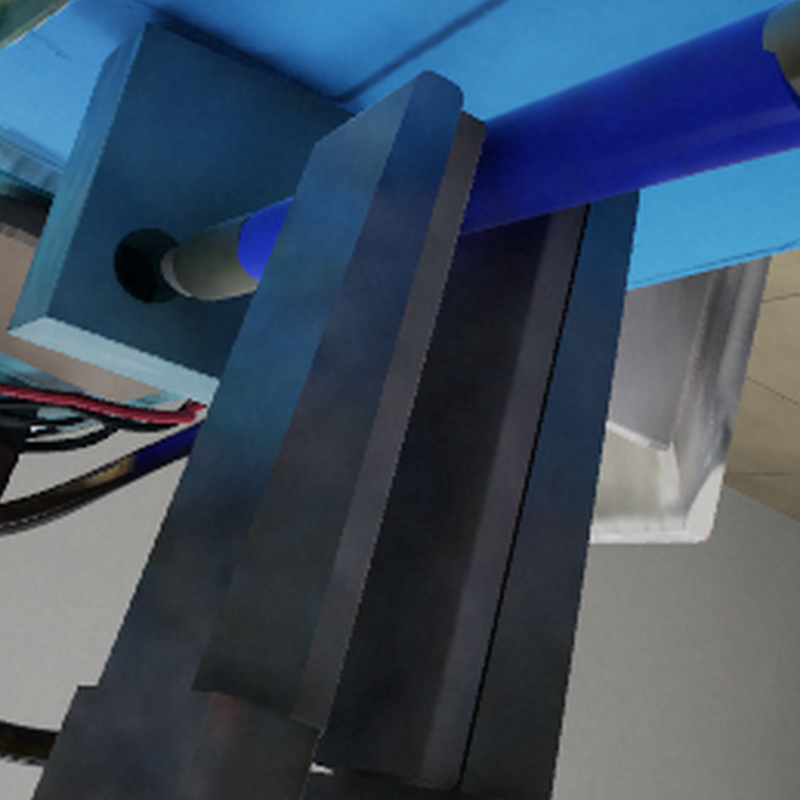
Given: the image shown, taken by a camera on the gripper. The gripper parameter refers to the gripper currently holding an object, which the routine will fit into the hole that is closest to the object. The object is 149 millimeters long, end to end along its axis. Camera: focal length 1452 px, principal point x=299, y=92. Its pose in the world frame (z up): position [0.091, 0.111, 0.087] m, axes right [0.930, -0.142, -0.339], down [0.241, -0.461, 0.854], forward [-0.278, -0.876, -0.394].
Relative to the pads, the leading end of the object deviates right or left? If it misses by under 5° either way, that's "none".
none
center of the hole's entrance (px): x=151, y=265
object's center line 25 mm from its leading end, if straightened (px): x=264, y=244
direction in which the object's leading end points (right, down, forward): [-0.41, 0.22, 0.88]
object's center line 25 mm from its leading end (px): x=263, y=248
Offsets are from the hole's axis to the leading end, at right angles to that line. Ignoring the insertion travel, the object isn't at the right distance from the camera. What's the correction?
Bring it closer to the camera.
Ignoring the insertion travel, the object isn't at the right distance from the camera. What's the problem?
It's too far from the camera.
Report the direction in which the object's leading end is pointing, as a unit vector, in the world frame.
[-0.57, -0.82, -0.02]
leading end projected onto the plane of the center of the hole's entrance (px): x=181, y=275
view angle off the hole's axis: 20°
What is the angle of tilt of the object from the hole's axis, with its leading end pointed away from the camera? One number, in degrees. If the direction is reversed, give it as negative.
1
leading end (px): x=189, y=272
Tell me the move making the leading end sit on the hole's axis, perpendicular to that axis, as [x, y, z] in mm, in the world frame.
[-3.5, 2.4, 0.5]
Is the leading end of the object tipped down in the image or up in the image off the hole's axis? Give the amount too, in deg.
1° up
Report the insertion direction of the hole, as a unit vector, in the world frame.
[-0.57, -0.82, 0.00]
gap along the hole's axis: 0.3 cm
